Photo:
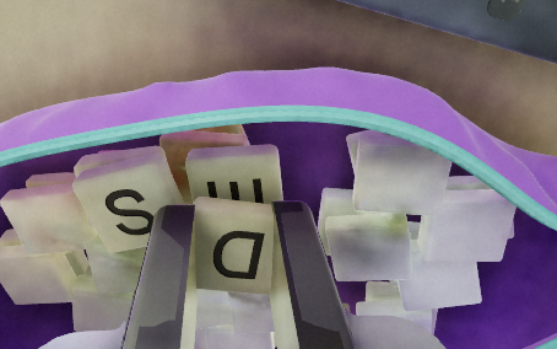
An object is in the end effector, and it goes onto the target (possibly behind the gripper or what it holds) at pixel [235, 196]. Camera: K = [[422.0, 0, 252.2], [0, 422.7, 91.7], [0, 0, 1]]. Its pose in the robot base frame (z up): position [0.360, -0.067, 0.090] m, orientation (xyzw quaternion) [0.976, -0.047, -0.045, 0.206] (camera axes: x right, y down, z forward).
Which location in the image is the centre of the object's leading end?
(235, 239)
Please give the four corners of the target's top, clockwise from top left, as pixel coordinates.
(182, 160), (277, 154), (285, 231), (197, 234)
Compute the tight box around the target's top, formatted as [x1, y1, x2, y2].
[182, 154, 285, 234]
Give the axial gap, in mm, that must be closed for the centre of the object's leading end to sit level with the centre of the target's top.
4.1 mm
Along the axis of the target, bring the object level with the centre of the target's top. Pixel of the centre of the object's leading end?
(237, 225)
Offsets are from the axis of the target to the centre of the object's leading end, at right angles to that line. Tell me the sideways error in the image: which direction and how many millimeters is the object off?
Right, 1.3 mm
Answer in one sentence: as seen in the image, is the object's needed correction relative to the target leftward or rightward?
Its needed correction is leftward.
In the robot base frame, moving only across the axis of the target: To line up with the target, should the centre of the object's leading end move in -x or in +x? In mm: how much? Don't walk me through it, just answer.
+x, 0.6 mm
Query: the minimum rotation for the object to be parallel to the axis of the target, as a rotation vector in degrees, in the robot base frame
[4, -8, 0]
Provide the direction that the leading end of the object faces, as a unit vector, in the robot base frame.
[-0.14, -0.08, -0.99]
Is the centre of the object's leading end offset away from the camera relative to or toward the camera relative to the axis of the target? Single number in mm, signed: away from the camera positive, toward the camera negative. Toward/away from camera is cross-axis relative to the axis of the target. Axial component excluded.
7.4
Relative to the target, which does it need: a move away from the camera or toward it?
toward
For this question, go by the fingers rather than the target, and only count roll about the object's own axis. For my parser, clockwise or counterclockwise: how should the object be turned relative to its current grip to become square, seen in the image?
counterclockwise
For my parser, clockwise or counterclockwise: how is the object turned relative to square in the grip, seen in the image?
clockwise
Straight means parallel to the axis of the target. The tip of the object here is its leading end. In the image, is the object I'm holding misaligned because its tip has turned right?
No
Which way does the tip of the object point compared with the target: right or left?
Left
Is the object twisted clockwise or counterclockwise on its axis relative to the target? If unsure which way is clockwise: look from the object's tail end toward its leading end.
clockwise
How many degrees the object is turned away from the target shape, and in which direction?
16° clockwise
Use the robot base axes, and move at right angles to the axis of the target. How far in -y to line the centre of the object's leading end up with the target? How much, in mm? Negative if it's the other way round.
-7.4
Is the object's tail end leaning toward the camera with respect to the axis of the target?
yes
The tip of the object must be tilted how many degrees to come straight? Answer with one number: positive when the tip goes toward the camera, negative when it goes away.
+6°
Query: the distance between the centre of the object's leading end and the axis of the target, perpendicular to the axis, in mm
7.5 mm
